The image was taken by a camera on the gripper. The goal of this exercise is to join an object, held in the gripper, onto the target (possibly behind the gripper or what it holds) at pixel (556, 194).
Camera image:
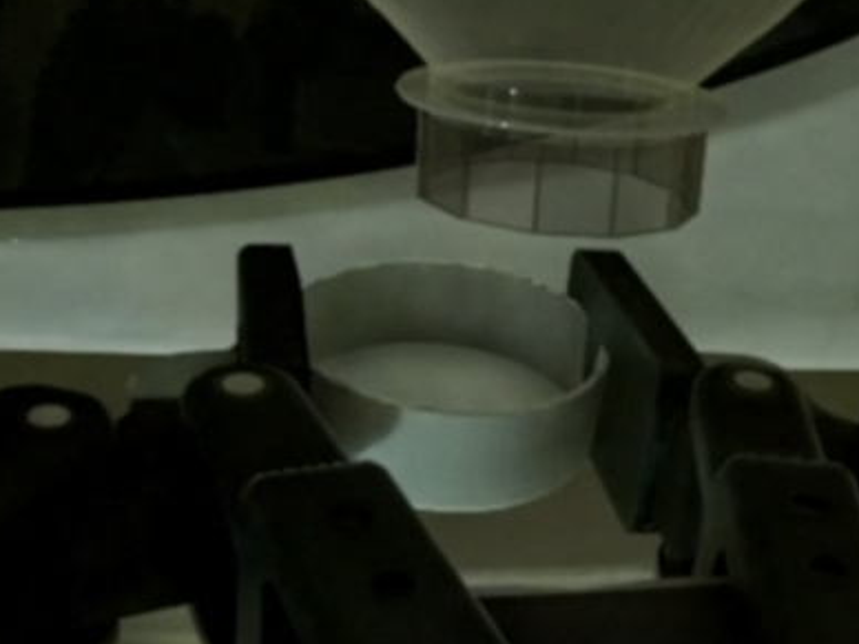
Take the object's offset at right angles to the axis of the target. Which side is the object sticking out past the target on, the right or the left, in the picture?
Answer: left
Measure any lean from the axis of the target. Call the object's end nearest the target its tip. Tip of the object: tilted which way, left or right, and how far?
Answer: 3° to the right
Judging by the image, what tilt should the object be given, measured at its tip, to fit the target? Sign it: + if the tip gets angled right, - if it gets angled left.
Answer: -3°
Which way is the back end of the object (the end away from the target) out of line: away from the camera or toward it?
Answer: Away from the camera
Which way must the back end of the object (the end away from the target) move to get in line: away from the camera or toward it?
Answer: Toward it
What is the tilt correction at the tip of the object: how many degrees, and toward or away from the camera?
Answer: 6° away from the camera
